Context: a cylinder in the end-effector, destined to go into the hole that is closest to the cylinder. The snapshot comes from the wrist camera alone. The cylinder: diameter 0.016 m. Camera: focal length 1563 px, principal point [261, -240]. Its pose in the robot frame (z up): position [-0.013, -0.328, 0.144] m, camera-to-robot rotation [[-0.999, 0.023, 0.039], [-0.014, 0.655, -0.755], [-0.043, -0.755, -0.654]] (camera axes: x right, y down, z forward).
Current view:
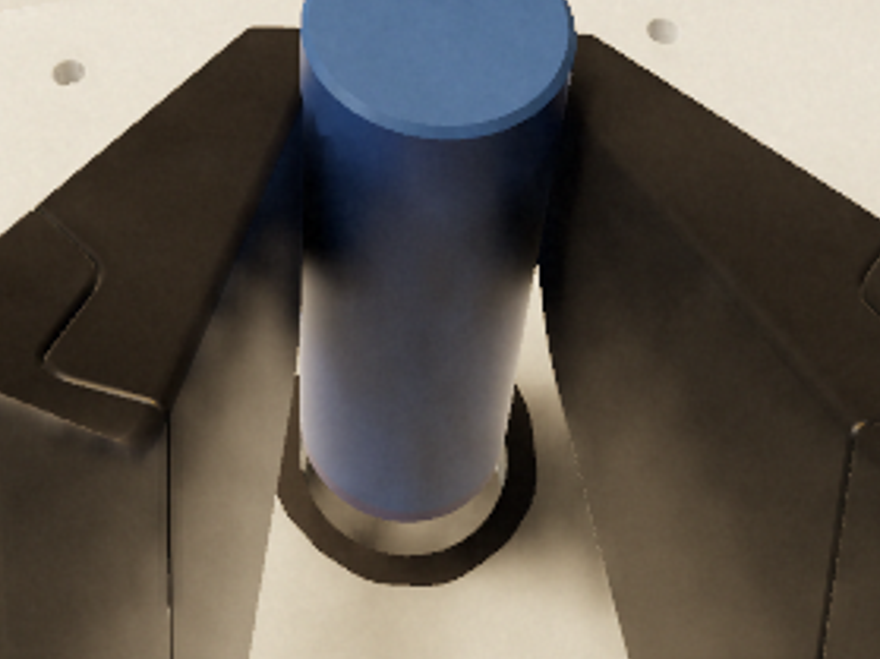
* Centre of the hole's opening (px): [402, 448]
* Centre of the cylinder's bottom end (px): [401, 421]
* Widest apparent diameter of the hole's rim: 211 px
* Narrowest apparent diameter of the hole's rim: 200 px
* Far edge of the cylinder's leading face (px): [404, 326]
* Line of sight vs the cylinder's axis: 26.4°
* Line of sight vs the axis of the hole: 25.4°
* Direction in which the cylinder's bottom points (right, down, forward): [0.02, 0.76, 0.66]
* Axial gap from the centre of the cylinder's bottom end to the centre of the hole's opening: 7.9 mm
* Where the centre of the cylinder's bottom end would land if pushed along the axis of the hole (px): [400, 467]
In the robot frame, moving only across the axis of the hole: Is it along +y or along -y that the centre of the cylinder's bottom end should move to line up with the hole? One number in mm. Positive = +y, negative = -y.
-1.6
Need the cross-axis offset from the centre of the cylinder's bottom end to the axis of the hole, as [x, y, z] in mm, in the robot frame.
[-0.3, -1.6, 0.0]
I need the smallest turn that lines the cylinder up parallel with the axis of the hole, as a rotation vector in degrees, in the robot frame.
[0, 2, 0]
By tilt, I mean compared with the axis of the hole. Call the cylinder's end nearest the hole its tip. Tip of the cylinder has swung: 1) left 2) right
1
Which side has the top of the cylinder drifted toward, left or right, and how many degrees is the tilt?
Right, 1.6°
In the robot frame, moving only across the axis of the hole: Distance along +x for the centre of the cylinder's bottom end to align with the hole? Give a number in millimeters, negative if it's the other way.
-0.3
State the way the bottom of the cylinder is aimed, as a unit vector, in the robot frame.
[0.03, 0.00, -1.00]
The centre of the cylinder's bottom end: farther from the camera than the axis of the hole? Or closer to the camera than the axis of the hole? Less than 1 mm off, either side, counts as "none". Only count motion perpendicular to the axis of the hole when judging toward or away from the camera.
Closer
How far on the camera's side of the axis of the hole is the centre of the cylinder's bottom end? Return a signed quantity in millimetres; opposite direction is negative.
1.6
